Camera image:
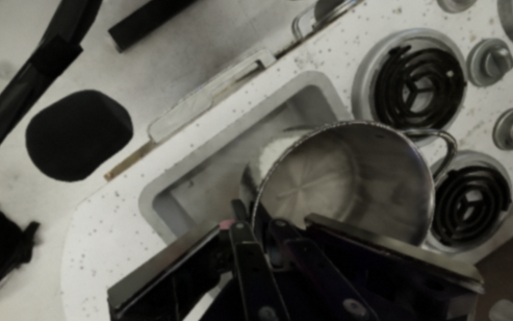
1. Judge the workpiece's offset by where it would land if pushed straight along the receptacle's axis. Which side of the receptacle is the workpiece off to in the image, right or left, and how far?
Right, 9 mm
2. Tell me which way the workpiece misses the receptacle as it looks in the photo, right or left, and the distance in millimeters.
Right, 9 millimeters
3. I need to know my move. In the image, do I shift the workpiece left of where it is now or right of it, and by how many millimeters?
Left of it, 9 mm
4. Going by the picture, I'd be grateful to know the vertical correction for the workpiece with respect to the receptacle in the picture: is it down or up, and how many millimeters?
Down, 26 mm
